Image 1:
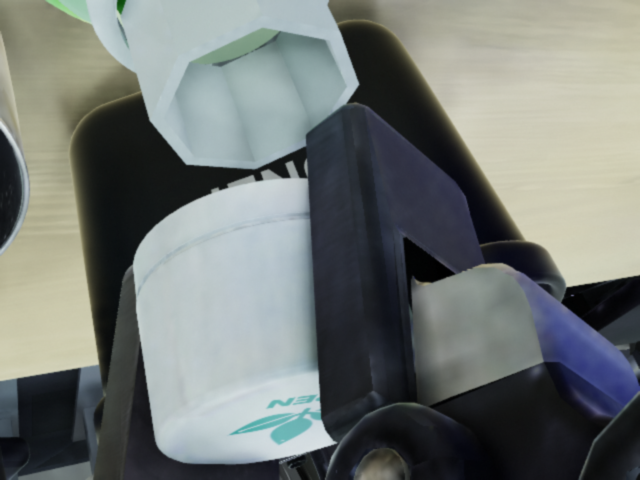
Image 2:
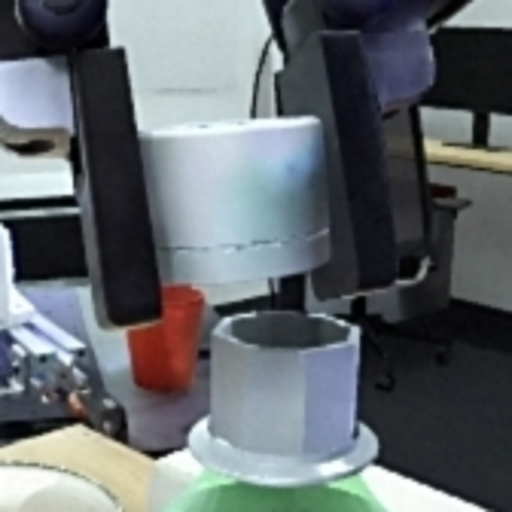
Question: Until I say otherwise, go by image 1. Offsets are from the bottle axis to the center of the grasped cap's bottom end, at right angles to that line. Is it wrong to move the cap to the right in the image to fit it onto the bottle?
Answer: No

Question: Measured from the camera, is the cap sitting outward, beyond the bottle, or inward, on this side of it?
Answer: Outward

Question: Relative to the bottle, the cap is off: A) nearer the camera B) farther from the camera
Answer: B

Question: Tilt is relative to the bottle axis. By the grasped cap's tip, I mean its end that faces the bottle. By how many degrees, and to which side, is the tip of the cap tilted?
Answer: 5° to the right

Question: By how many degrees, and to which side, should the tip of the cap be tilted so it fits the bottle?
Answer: 5° to the left
